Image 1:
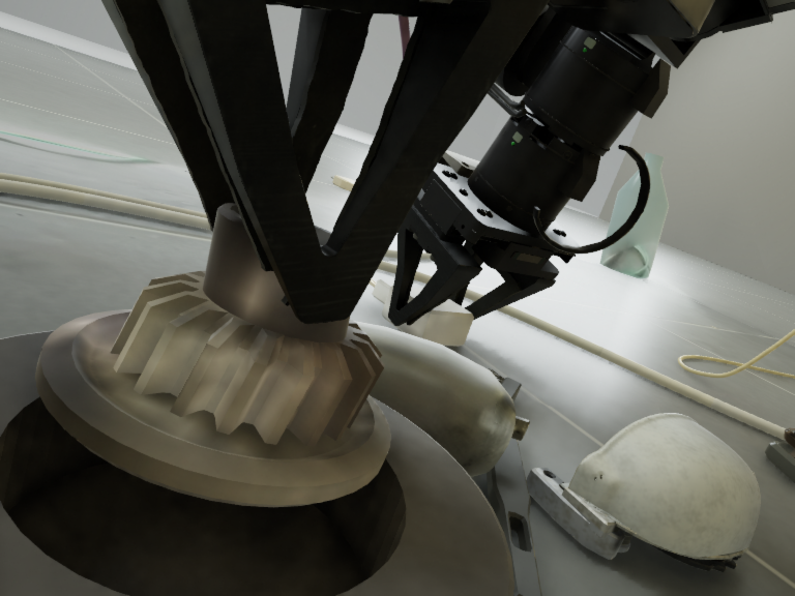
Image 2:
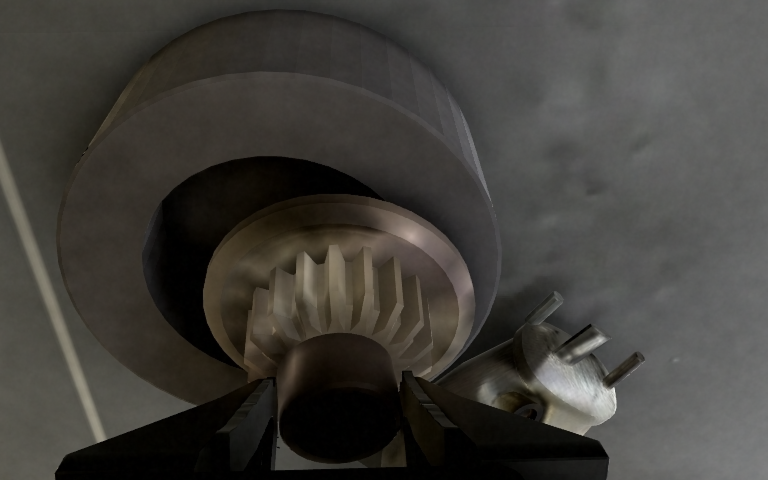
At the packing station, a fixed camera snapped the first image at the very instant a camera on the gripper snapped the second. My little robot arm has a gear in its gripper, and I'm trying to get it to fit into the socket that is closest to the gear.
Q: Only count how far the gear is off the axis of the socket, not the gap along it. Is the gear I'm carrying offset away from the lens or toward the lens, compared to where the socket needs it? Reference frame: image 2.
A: It's offset away from the lens.
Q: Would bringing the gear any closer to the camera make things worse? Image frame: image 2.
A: No
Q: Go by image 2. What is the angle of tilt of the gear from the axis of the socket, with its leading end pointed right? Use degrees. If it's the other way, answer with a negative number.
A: -0.3
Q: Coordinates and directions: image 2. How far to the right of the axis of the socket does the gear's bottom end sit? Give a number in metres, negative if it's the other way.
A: 0.0173
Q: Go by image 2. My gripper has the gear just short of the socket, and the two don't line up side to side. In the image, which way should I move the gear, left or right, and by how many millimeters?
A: Left, 17.3 mm
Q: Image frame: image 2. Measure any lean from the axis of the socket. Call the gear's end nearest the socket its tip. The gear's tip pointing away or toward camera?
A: toward
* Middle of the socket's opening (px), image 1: (223, 460)
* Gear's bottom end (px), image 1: (225, 405)
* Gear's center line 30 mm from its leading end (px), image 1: (267, 289)
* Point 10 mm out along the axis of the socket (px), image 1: (236, 419)
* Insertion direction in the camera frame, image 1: [-0.33, 0.91, 0.25]
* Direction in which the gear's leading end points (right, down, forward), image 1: [-0.37, 0.90, 0.21]
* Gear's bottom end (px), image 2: (341, 299)
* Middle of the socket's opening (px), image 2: (284, 279)
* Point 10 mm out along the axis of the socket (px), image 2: (281, 301)
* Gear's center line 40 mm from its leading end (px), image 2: (339, 409)
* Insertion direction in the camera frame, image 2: [-0.04, -0.59, 0.81]
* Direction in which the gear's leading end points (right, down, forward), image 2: [-0.04, -0.63, 0.77]
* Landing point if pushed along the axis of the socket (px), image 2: (341, 292)
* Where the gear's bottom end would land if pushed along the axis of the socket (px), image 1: (221, 418)
